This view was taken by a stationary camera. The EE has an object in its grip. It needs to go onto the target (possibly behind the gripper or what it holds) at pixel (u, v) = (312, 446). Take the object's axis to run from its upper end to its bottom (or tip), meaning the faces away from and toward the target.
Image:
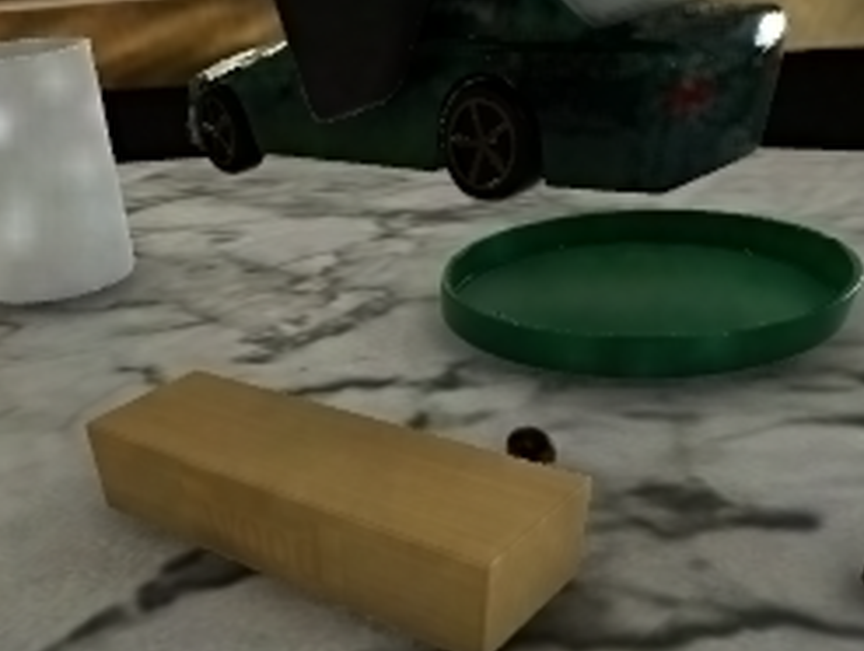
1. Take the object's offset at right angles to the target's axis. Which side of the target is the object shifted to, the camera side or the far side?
The far side, 9 mm.
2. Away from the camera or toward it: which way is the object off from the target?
away
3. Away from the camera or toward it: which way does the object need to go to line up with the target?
toward
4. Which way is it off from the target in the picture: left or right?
Right
